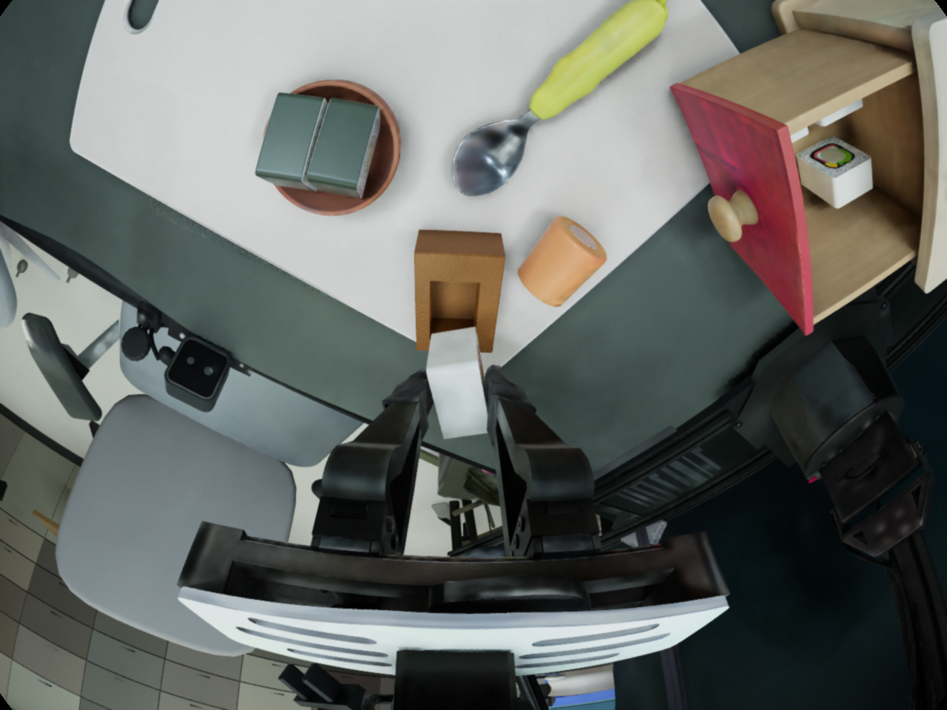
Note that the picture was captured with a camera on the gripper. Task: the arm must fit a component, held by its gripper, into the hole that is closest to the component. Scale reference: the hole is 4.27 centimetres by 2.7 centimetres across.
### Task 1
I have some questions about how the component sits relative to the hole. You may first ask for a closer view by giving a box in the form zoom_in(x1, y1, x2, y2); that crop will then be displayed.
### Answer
zoom_in(370, 230, 590, 450)
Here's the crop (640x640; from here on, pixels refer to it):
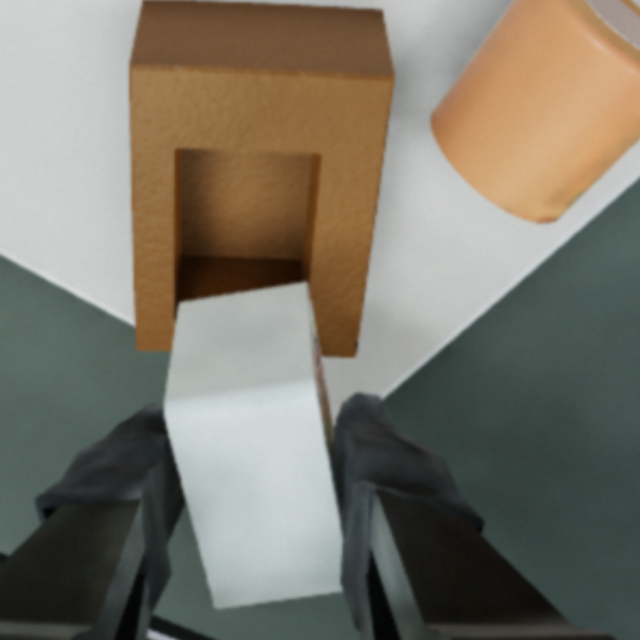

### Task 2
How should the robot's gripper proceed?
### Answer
Tilt the component's tail end 15.7 deg to the far side, pivoting on its leading end. Turn it 13.0 deg clockwise, as seen from its tail end. Shift the component 0.0038 m left. Then push it straight in.

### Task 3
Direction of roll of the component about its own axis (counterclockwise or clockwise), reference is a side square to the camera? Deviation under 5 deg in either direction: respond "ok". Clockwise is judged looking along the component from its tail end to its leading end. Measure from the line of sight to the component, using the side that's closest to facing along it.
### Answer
counterclockwise

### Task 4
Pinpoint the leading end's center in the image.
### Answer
(262, 383)

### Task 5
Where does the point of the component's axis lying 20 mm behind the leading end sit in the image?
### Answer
(262, 445)

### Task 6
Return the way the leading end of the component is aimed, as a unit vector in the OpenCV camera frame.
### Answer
[-0.03, -0.47, 0.88]

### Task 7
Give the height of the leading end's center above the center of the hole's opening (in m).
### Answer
0.0379

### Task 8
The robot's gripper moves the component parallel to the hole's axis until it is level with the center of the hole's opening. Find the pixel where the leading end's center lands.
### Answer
(263, 245)
